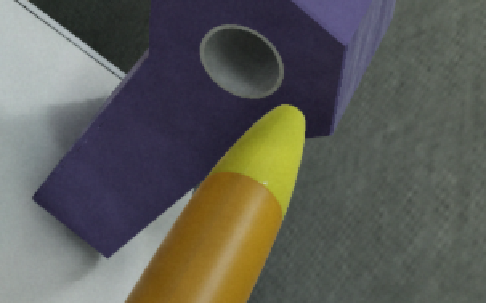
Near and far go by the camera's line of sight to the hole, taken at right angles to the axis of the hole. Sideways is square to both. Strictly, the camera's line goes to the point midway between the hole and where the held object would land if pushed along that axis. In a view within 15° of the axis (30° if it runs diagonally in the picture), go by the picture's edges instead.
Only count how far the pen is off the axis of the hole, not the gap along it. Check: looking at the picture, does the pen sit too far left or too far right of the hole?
Too far right
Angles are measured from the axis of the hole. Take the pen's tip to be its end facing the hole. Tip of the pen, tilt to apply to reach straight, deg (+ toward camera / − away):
-5°
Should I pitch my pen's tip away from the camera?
Yes.
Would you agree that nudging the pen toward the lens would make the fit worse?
Yes
